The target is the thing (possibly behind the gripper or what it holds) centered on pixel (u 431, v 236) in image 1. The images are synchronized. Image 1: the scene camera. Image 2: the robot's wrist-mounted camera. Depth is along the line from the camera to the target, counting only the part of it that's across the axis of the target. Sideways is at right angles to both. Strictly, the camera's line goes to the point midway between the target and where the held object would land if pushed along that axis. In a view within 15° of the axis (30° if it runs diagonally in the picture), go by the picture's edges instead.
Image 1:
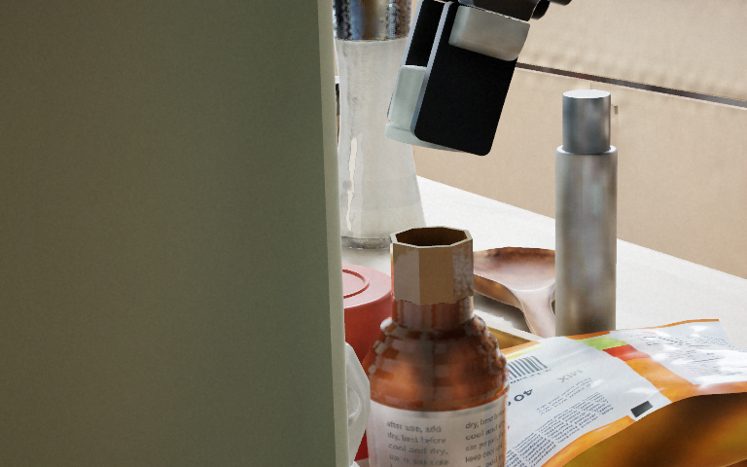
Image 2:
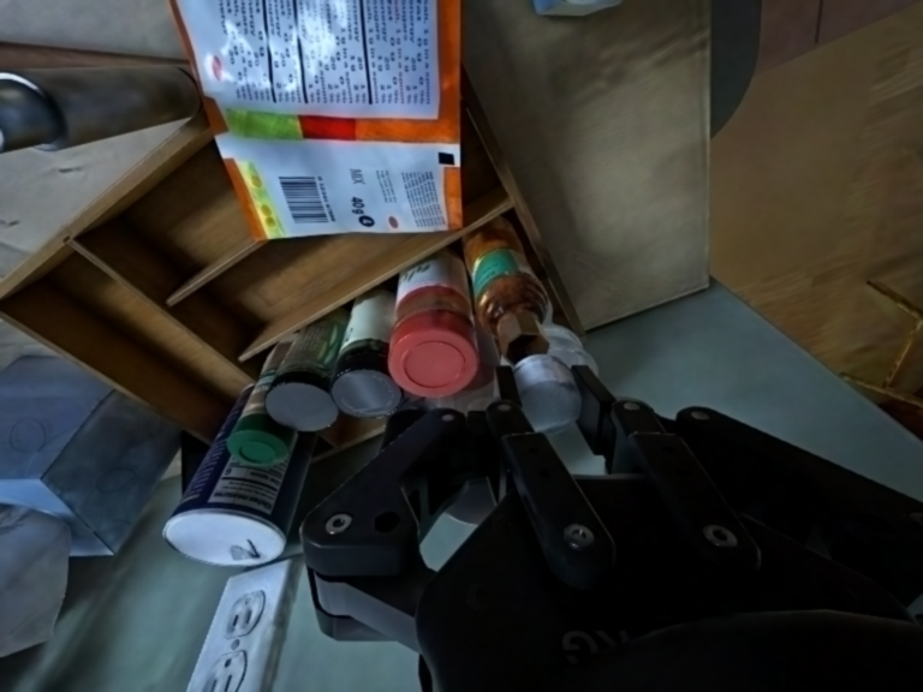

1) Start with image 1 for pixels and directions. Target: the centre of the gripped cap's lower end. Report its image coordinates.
(436, 144)

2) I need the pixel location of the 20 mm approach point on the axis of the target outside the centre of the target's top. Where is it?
(429, 167)

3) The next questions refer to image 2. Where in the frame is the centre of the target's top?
(526, 350)

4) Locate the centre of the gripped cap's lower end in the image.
(539, 383)

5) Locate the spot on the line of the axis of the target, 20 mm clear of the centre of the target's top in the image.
(534, 376)

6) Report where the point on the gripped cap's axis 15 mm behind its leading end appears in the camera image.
(545, 402)

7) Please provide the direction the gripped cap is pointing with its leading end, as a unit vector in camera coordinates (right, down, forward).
[0.01, -0.43, 0.90]

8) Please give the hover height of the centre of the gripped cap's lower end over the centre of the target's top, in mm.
26

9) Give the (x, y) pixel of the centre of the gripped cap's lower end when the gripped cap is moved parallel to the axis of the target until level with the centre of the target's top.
(527, 347)

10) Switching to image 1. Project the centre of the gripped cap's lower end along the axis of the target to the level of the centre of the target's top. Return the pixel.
(438, 236)

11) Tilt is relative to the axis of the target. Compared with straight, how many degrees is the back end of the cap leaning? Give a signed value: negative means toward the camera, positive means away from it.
+6.7°

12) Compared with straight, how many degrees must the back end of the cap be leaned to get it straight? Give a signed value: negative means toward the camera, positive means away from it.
-6.7°

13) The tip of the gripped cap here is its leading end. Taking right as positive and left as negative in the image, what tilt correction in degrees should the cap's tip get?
10.5°

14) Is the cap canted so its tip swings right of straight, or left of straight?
Left
